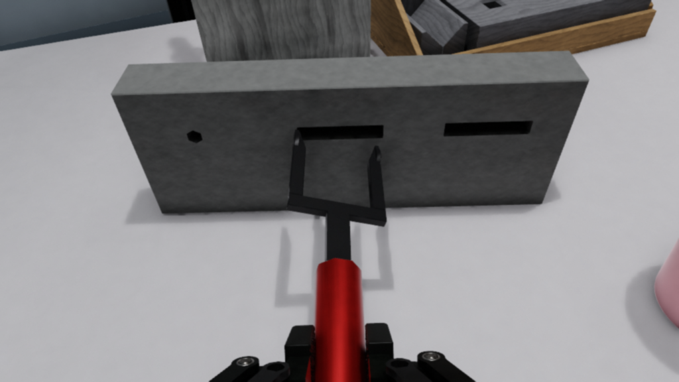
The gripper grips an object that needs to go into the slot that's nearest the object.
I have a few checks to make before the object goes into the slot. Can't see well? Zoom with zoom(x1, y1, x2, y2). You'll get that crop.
zoom(180, 22, 540, 382)
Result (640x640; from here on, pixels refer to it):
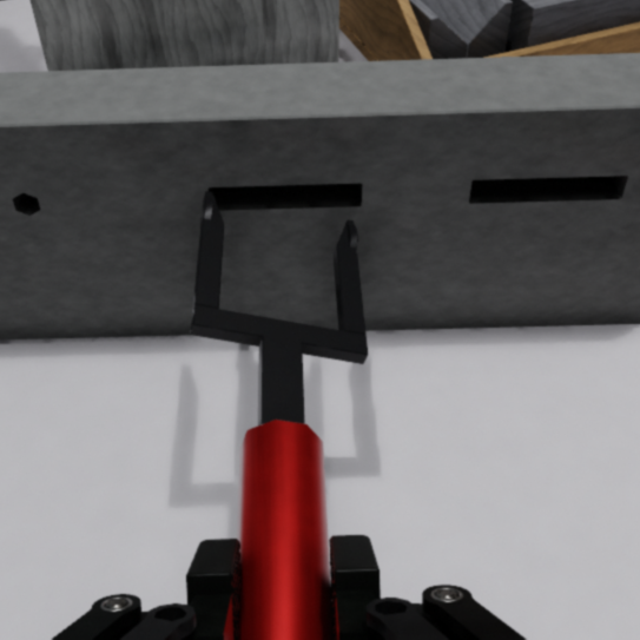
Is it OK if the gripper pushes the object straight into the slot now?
Not yet. Roll the object 16.4° counterclockwise, as seen from its rear end. Move the object 1.8 mm right. Then push it straight in.
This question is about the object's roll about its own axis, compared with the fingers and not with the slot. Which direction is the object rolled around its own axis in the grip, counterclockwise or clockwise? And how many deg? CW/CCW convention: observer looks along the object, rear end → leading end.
17.2° clockwise
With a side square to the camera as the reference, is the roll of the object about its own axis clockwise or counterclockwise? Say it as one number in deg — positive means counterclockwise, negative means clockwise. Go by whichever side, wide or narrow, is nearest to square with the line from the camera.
-14.8
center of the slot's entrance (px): [285, 197]
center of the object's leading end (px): [279, 210]
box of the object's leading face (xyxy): [202, 189, 354, 231]
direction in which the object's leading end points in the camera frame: [-0.01, -0.69, 0.72]
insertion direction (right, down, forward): [0.00, -0.70, 0.71]
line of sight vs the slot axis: 37.7°
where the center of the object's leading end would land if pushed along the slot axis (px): [279, 196]
